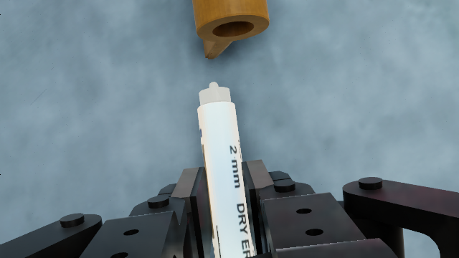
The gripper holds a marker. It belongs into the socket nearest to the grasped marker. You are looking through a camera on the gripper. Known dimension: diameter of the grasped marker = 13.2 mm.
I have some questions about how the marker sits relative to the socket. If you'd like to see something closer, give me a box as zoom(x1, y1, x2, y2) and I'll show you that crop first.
zoom(60, 0, 300, 240)
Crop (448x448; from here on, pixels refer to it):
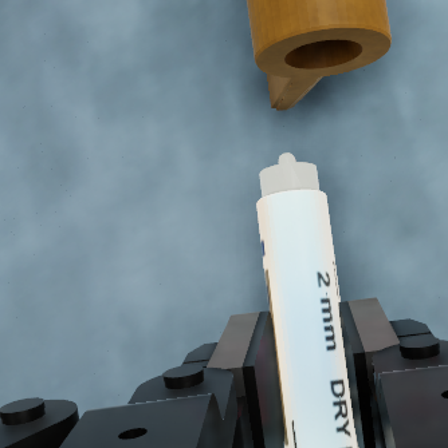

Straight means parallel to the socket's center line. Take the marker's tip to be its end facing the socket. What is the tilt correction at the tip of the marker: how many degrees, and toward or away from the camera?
3.5° toward the camera

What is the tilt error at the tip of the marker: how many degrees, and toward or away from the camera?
3.5° away from the camera

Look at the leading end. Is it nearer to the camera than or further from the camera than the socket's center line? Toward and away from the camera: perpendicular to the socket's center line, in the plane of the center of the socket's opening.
further

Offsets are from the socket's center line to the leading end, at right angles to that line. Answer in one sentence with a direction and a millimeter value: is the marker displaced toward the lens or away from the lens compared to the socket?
It is displaced 4 mm away from the lens.

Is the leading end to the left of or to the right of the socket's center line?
left

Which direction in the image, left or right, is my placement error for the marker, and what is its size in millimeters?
Left, 10 mm
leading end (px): (285, 152)
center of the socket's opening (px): (323, 54)
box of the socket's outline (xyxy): [284, 39, 362, 68]
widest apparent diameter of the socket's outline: 79 px
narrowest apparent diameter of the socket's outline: 27 px
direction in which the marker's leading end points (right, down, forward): [-0.12, -0.98, 0.18]
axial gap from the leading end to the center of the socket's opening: 16 mm
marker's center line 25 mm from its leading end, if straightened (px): (303, 283)
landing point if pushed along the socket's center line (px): (274, 69)
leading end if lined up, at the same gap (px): (335, 140)
